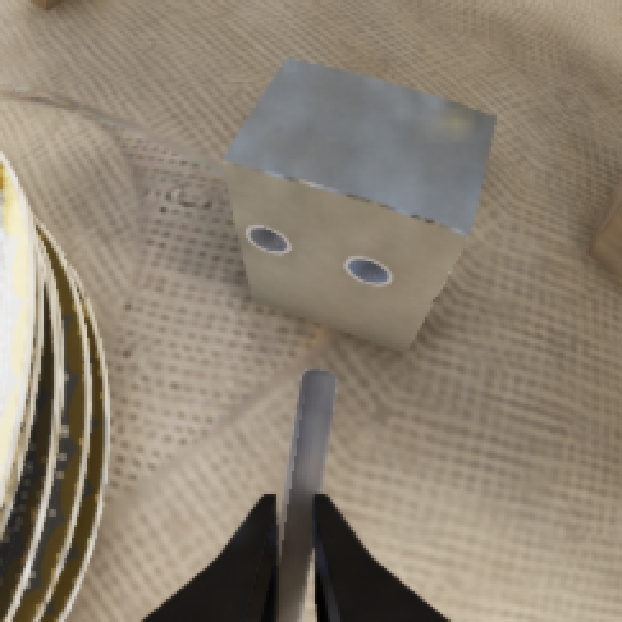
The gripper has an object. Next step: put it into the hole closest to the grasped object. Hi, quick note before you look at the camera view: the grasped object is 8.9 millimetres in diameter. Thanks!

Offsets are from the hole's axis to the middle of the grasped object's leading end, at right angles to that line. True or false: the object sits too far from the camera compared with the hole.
False
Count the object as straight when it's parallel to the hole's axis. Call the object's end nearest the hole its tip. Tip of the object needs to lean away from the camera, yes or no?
Yes
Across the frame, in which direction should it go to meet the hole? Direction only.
right
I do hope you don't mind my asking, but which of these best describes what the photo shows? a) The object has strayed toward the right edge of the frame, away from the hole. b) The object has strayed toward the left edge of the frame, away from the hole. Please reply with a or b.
b
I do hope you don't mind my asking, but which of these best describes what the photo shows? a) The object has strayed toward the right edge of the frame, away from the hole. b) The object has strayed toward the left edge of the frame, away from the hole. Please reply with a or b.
b
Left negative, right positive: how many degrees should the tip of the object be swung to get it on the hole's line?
12°
